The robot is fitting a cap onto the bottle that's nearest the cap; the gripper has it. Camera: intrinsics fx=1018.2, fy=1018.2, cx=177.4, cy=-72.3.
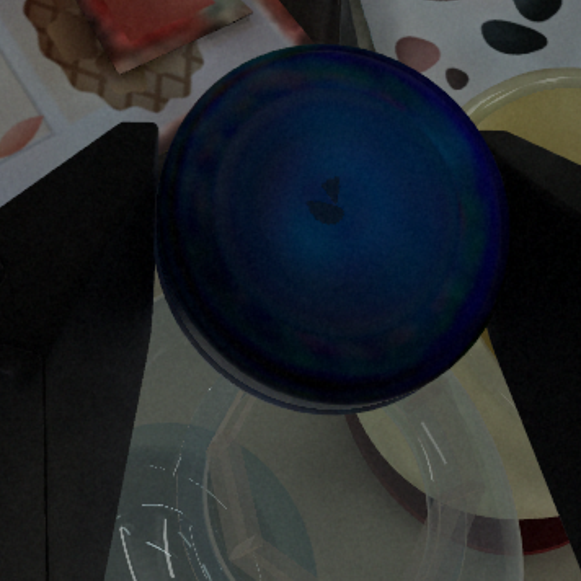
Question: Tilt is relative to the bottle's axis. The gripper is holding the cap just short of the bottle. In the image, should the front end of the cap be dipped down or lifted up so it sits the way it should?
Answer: down
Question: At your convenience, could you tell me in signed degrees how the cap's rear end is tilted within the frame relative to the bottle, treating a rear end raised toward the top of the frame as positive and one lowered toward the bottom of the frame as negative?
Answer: -10°
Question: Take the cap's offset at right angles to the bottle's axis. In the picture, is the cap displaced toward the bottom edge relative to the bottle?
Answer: No
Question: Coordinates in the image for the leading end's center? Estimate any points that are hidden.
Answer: (314, 238)
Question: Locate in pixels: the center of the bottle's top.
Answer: (354, 458)
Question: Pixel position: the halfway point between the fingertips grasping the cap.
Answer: (289, 175)
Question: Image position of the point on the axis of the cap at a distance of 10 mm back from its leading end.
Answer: (327, 218)
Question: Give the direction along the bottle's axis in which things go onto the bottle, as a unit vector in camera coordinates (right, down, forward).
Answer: [-0.13, 0.59, 0.79]
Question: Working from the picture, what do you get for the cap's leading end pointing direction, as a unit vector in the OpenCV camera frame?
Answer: [-0.01, 0.46, 0.89]
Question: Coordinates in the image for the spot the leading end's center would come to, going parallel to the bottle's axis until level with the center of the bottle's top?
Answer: (283, 282)
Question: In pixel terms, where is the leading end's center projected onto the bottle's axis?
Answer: (396, 430)
